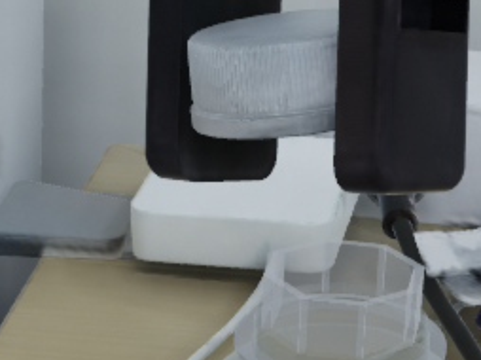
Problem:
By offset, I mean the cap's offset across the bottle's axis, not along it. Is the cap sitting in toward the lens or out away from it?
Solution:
in

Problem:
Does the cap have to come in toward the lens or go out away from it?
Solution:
out

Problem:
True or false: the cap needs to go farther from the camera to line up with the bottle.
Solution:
True

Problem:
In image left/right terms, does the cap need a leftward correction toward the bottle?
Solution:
No

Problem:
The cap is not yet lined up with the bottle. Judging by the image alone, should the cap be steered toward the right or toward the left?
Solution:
Toward the right

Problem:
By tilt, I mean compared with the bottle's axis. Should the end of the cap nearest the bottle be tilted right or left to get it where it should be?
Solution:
left

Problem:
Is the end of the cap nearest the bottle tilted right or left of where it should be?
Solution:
right

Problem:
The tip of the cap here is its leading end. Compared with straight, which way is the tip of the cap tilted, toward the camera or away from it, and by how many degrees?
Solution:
Toward the camera, 7°
